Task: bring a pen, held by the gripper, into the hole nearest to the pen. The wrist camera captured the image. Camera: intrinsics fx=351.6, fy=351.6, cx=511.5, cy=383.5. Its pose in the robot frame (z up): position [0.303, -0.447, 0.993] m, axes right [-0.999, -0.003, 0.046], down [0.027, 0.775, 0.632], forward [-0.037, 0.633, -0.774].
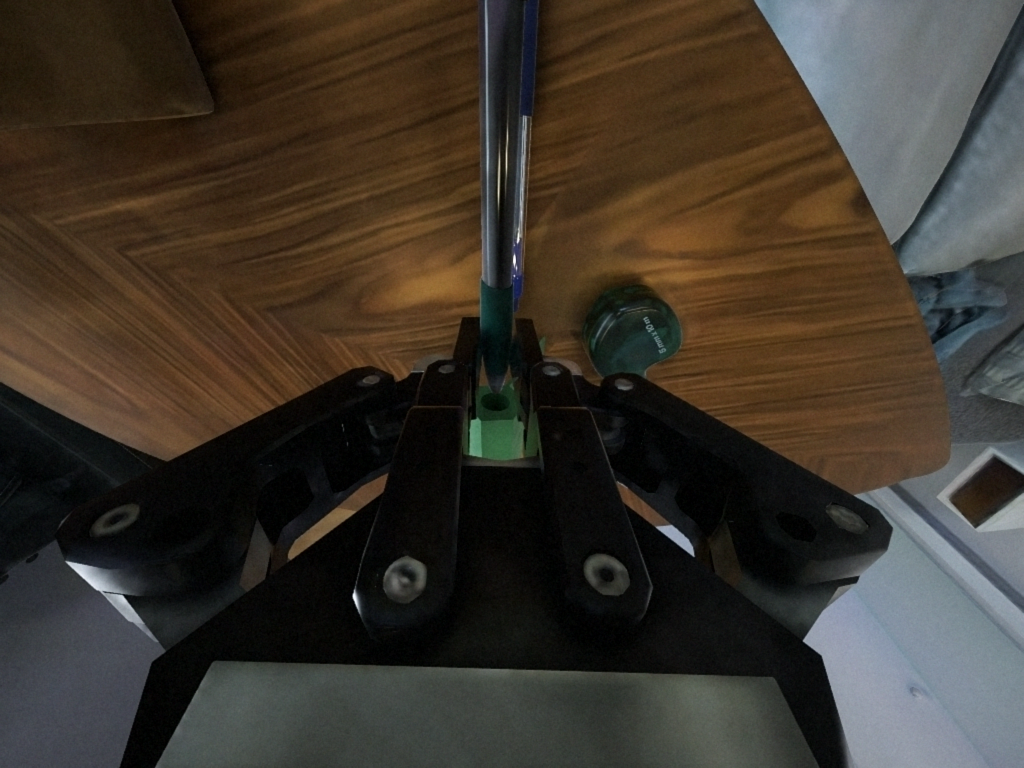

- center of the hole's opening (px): (495, 401)
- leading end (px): (495, 391)
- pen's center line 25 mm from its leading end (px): (496, 346)
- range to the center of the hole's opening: 15.8 cm
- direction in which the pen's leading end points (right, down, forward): [-0.05, 0.69, 0.72]
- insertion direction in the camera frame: [-0.03, 0.77, 0.63]
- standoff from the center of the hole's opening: 9.8 mm
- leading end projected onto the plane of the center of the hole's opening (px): (495, 408)
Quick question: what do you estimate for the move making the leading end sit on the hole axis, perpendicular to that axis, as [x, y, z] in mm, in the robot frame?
[0.0, 0.0, -4.6]
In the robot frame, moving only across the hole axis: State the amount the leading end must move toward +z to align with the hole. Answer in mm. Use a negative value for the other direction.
-4.6
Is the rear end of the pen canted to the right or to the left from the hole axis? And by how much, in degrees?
1° right
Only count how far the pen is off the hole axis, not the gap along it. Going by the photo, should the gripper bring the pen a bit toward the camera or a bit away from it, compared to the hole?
A bit away from the camera, 4.6 mm.
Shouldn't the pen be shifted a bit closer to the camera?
No
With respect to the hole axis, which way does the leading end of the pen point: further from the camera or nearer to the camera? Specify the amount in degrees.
7° further
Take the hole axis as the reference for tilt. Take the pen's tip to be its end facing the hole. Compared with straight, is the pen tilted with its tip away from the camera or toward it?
It's tilted with its tip away from the camera.
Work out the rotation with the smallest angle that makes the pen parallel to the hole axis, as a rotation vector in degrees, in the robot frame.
[7, 0, 1]
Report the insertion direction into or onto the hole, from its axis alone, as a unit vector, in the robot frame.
[0.03, 1.00, 0.00]
